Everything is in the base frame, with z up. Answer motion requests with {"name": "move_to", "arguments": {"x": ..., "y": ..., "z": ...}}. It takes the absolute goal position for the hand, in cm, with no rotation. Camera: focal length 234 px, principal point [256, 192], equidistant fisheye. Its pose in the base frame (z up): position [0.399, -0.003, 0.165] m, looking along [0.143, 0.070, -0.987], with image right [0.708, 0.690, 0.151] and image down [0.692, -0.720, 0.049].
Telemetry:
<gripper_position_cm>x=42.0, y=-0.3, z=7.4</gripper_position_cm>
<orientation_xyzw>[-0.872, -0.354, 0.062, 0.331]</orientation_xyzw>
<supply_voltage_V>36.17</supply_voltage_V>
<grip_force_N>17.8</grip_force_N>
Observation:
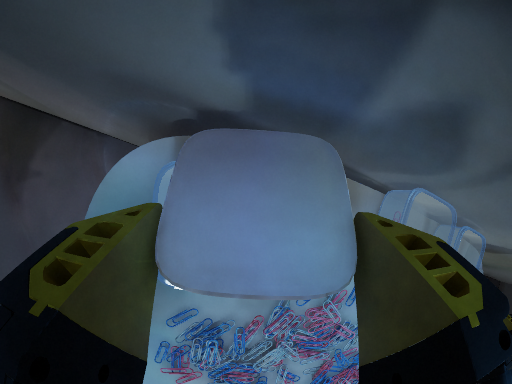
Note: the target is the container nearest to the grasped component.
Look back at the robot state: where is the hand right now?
x=42.0, y=-0.3, z=7.4
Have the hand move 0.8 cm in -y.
{"name": "move_to", "arguments": {"x": 42.0, "y": -1.1, "z": 7.4}}
